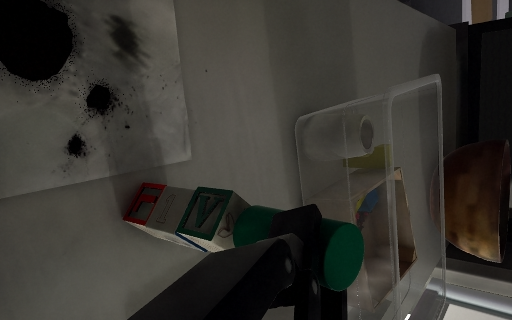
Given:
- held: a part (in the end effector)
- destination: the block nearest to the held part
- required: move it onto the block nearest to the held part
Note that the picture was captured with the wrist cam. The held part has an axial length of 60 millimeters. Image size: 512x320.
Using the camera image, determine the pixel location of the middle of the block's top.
[238, 226]

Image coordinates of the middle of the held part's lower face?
[253, 230]

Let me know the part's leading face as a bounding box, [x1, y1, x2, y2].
[232, 205, 272, 257]

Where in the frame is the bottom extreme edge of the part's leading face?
[246, 257]

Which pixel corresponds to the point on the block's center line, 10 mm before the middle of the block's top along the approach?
[252, 229]

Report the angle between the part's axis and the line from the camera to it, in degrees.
41.9°

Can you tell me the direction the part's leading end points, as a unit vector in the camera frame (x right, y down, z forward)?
[-0.64, -0.04, 0.76]

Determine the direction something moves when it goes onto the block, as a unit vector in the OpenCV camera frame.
[-0.77, -0.03, 0.64]

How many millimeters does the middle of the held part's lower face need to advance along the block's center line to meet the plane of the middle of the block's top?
8.0 mm

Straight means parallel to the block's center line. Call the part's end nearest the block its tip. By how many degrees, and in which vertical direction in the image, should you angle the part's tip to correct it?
3.4° down

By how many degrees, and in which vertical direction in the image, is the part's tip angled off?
3.4° up

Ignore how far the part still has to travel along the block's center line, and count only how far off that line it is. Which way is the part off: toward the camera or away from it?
Away from the camera, 3.5 mm.

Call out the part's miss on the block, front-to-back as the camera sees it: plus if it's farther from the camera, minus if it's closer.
+3.5 mm

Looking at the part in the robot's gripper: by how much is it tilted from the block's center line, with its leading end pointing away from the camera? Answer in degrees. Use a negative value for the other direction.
9.6

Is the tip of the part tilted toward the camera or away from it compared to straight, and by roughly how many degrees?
Away from the camera, 9.6°

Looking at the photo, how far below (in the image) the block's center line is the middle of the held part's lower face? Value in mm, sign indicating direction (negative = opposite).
0.6
